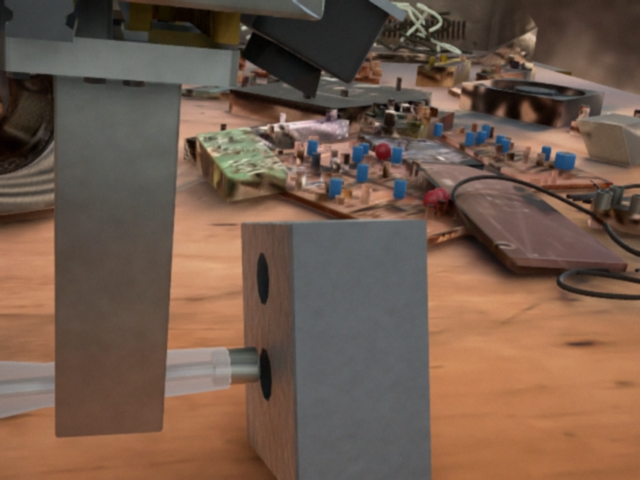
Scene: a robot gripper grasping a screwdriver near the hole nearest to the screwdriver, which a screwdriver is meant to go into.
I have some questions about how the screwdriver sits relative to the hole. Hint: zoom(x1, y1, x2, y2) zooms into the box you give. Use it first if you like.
zoom(140, 270, 300, 430)
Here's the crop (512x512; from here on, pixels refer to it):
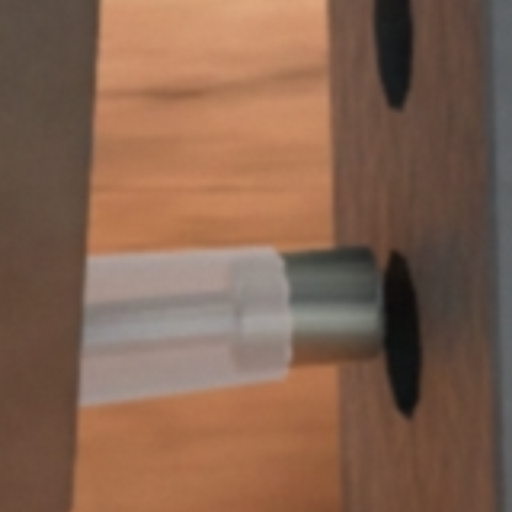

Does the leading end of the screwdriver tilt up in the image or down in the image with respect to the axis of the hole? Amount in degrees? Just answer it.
Up, 1°

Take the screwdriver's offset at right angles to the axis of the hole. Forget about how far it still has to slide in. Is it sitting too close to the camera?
Yes

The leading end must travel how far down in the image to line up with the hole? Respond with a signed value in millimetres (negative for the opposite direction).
2.6

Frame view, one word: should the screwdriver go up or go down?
down

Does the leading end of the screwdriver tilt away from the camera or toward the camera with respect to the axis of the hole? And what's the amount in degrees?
Toward, 2°

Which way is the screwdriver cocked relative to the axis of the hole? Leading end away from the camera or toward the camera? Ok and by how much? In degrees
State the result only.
Toward, 2°
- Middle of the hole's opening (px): (401, 334)
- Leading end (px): (375, 302)
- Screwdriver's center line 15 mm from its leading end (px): (177, 321)
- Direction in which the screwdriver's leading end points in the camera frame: [0.96, -0.05, 0.27]
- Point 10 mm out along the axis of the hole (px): (274, 345)
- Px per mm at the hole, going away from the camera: 2.9
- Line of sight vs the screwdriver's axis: 80°
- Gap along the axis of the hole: 2.7 mm
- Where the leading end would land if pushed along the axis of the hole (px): (409, 299)
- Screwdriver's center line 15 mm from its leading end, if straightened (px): (178, 319)
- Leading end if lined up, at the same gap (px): (367, 337)
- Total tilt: 2°
